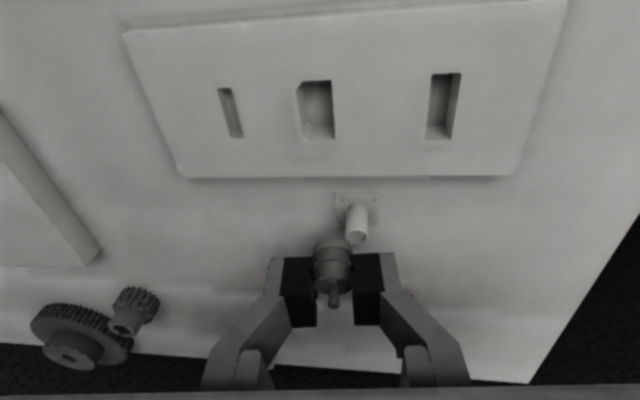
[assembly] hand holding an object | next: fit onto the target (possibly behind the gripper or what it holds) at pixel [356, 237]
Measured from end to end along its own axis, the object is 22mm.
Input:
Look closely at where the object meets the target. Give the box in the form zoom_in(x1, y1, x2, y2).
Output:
zoom_in(270, 190, 400, 320)
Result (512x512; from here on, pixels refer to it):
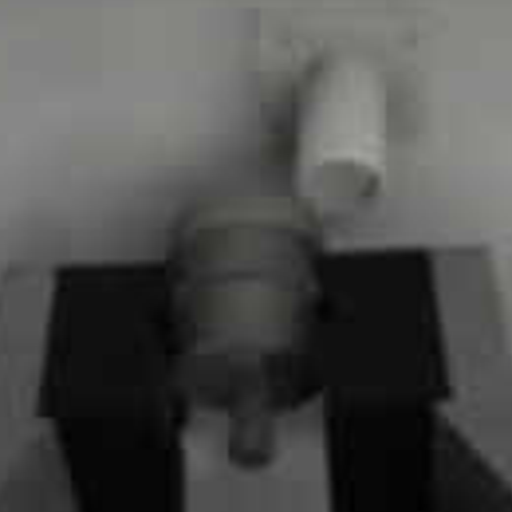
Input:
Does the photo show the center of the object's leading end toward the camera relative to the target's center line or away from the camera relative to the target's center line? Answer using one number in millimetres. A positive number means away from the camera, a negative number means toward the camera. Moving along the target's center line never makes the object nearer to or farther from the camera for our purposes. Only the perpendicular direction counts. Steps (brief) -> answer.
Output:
Leading end at (246, 232), target at (339, 186)
Gap along the axis ≈ 3.8 mm
Pushed straight on, it lands at (249, 202)
Its miss has a component of 25.0 px away from the camera
Scale that way ≈ 7.51 px/mm
Offset = 25.0 / 7.51 = 3.3 mm
Answer: +3.3
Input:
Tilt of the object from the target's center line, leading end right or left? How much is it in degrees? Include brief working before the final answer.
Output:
Leading end at (246, 232)
20 mm back along its center line: (251, 436)
If it were straight, that would be at (223, 415)
The difference has a component of 28.3 px right
At about 12.28 px/mm, that's 28.3 / 12.28 = 2.3 mm
Its rear end leans asin(2.3 / 20) = 7° that way, so its leading end points left
Answer: 7° left
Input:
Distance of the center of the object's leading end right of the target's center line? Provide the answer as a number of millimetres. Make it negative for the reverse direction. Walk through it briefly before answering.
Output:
Leading end at (246, 232), target at (339, 186)
Gap along the axis ≈ 3.8 mm
Pushed straight on, it lands at (249, 202)
Its miss has a component of 87.9 px left
Scale that way ≈ 10.73 px/mm
Offset = 87.9 / 10.73 = 8.2 mm
Answer: -8.2
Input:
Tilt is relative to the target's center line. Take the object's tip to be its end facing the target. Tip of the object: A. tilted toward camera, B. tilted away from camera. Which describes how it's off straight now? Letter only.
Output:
A
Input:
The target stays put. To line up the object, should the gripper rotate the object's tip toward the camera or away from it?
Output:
Rotate the tip 8° away from the camera.
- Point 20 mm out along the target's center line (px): (330, 362)
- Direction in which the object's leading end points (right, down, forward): [0.01, -0.74, 0.67]
